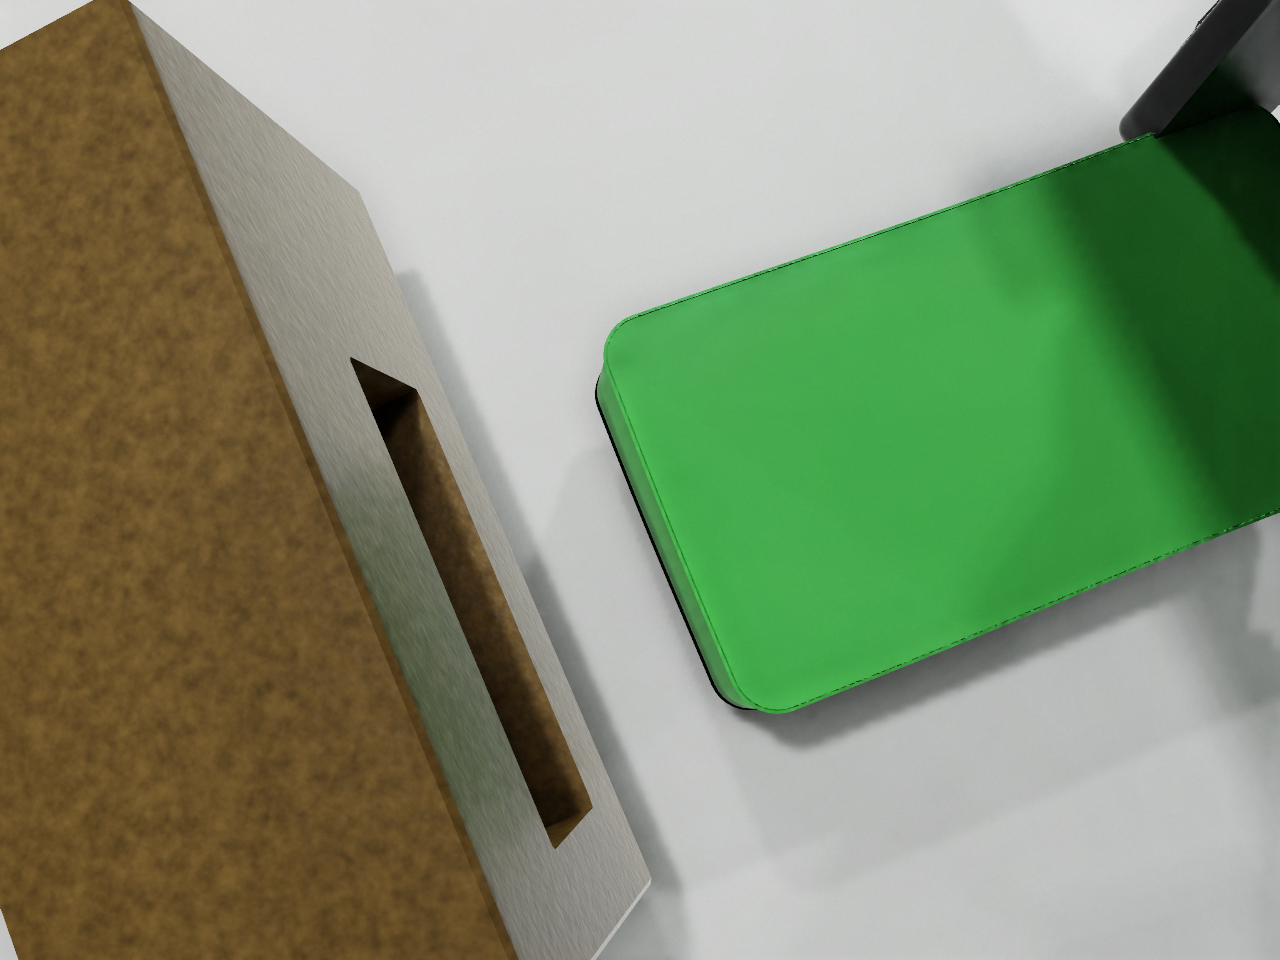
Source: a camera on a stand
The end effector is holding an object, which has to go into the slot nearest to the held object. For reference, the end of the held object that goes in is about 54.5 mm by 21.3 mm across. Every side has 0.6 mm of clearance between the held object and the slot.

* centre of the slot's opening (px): (478, 596)
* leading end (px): (656, 536)
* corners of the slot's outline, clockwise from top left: (348, 355), (417, 389), (596, 814), (553, 849)
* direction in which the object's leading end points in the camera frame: [-0.92, 0.34, -0.17]
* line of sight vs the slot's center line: 75 degrees
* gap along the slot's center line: 17.5 mm
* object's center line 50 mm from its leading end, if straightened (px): (1006, 376)
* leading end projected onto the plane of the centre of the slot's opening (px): (539, 590)

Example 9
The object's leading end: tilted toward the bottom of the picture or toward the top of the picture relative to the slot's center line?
up

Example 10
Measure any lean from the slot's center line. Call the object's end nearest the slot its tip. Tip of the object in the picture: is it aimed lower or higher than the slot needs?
higher

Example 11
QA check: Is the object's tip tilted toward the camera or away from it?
The tip is tilted 16° toward the camera.

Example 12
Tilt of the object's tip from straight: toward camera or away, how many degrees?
Toward, 16°

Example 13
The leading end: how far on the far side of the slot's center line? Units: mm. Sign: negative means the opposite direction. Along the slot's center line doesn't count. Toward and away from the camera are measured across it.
30.8

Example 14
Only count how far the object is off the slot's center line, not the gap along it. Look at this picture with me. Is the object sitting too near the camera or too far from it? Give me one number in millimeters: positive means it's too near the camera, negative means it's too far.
-30.8 mm

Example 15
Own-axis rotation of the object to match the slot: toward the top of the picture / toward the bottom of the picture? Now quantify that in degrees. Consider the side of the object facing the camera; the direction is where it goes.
0 degrees
